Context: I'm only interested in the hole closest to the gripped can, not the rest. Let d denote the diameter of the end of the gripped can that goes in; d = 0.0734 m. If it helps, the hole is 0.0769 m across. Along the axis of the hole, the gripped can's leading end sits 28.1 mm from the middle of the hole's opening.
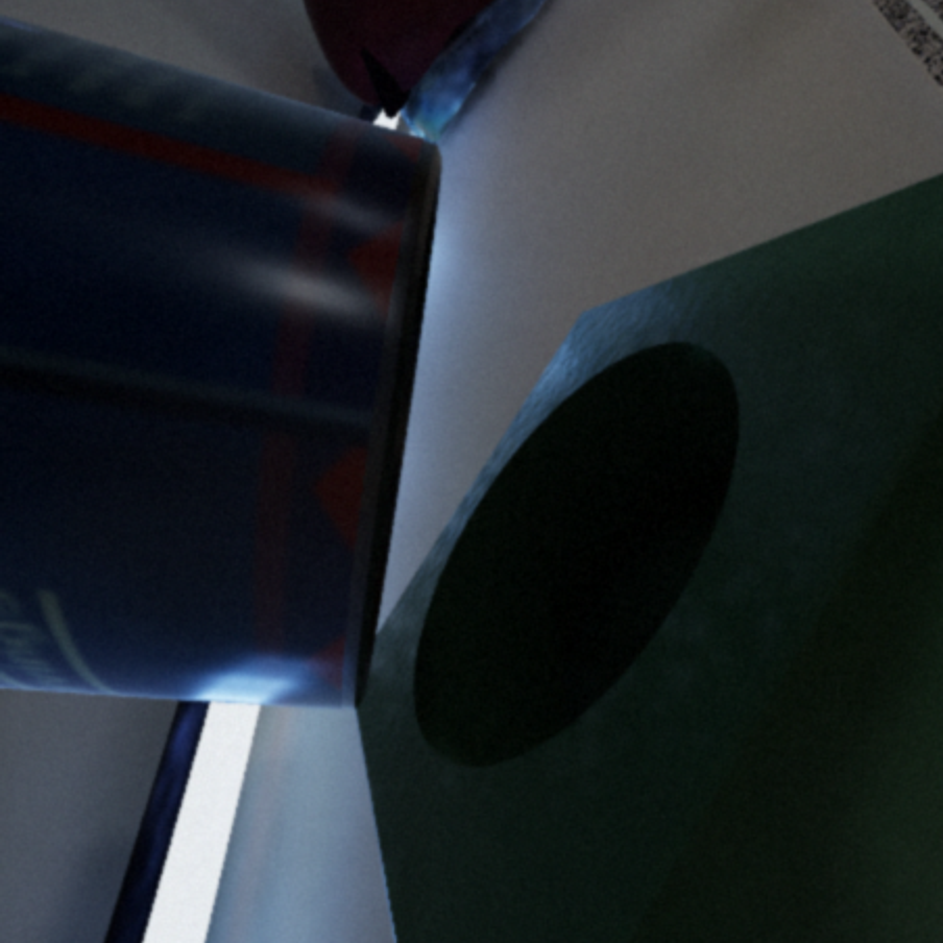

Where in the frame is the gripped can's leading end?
(402, 442)
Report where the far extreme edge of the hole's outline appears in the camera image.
(484, 493)
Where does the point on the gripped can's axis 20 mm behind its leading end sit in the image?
(252, 416)
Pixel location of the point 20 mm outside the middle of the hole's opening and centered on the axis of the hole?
(445, 467)
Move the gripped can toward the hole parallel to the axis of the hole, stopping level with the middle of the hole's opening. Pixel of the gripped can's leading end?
(550, 539)
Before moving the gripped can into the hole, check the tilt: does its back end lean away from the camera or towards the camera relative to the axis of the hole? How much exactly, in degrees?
9 degrees away
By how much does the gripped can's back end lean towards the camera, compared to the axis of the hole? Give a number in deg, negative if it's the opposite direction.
-9
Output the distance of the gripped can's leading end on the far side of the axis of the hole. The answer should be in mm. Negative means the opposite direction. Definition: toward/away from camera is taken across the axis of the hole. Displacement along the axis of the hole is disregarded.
-3.9
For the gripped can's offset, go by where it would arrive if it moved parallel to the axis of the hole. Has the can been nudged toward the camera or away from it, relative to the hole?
Toward it
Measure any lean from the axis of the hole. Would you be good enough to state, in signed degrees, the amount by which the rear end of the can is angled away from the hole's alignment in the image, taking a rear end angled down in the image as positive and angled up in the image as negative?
+24°
